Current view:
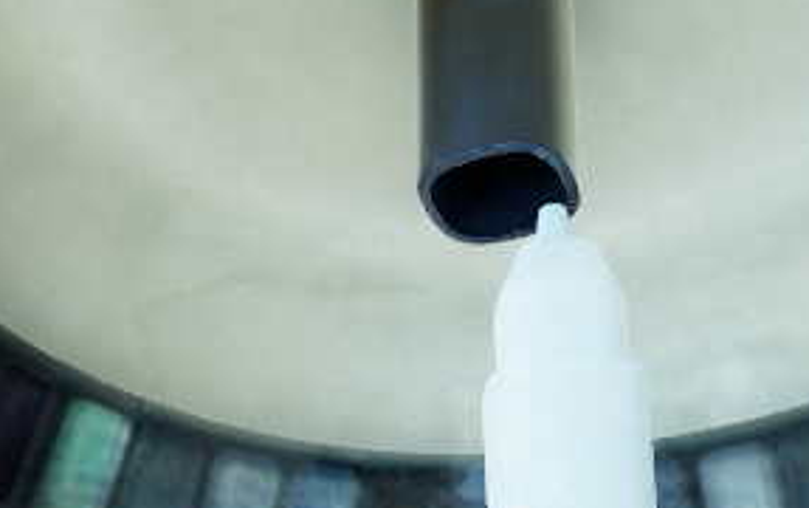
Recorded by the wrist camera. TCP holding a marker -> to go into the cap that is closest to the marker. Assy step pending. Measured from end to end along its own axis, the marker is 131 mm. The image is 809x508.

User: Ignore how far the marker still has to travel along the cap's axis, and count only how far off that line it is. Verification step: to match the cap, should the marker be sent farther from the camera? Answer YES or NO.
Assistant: NO
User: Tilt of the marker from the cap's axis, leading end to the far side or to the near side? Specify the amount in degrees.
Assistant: Far side, 1°
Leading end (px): (552, 208)
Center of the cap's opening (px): (499, 196)
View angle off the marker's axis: 54°
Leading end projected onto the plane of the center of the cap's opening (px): (551, 205)
